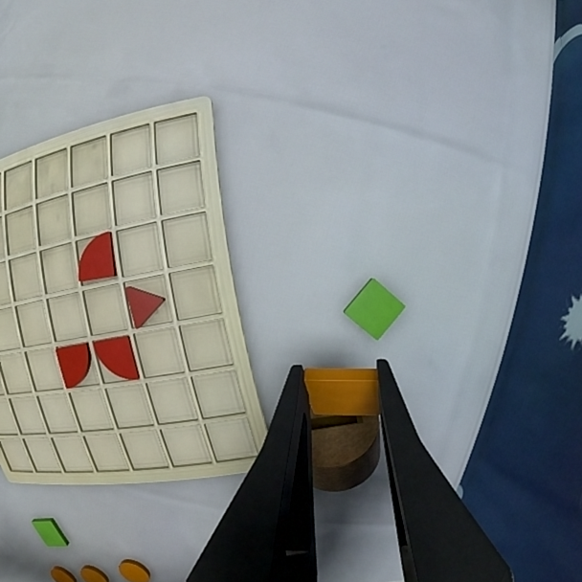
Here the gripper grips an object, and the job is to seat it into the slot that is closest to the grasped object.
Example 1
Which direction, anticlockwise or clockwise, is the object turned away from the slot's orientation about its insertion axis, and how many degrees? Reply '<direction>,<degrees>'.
clockwise,12

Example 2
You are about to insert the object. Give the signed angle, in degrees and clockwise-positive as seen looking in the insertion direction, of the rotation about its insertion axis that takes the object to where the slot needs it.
-12°

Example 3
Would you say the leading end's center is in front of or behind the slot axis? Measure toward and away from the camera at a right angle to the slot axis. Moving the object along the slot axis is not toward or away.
In front

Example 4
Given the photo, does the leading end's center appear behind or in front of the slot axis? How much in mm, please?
13 mm in front

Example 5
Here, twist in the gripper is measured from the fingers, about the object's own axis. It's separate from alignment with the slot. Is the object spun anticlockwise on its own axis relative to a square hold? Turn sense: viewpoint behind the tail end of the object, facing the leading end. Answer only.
No

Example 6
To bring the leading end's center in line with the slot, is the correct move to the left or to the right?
Left

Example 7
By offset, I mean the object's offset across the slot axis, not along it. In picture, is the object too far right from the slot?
Yes

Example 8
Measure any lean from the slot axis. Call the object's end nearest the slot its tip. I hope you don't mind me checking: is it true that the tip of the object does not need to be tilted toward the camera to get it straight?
No

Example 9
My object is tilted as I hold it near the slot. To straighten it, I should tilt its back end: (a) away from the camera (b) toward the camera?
a
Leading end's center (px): [347, 409]
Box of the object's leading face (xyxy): [313, 403, 380, 415]
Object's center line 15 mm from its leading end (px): [343, 390]
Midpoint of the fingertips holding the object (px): [340, 368]
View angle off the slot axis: 32°
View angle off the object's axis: 27°
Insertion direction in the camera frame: [0.04, 0.79, 0.61]
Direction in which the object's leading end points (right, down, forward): [0.04, 0.73, 0.69]
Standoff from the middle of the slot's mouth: 27 mm
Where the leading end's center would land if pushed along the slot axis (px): [352, 441]
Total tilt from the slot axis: 6°
